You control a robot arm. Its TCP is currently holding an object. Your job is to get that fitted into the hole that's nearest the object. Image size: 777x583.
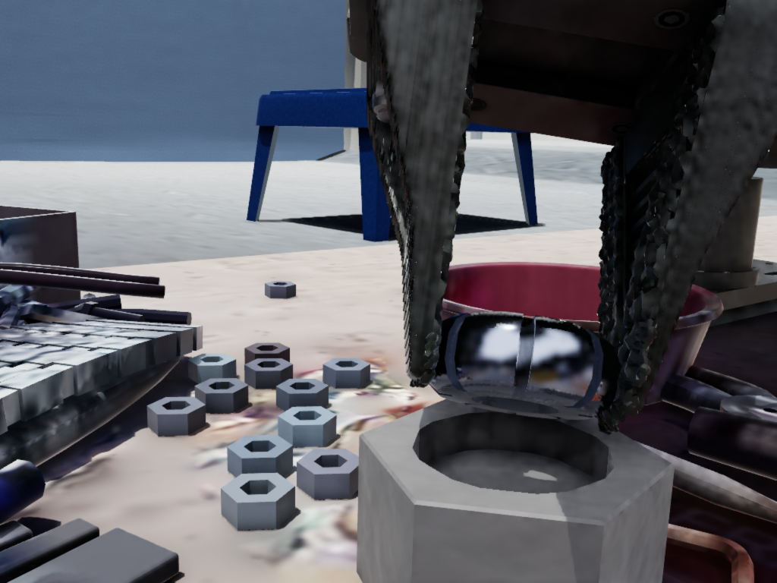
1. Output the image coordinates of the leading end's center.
(514, 405)
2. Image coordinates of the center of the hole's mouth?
(511, 447)
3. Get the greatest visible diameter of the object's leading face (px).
179 px
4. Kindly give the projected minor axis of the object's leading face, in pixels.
23 px
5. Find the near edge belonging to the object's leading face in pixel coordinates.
(518, 392)
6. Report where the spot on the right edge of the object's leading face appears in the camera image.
(606, 418)
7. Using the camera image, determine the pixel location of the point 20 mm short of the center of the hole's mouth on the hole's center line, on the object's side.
(517, 354)
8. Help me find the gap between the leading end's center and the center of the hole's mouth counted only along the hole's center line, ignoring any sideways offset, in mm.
9.3 mm
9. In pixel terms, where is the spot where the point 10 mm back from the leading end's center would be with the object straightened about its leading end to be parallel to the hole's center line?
(517, 358)
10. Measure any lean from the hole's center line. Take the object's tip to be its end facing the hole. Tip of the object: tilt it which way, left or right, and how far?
3° to the right
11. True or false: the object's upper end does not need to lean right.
true
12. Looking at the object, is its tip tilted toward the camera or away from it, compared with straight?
toward
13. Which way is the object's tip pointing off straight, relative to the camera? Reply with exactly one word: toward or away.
toward
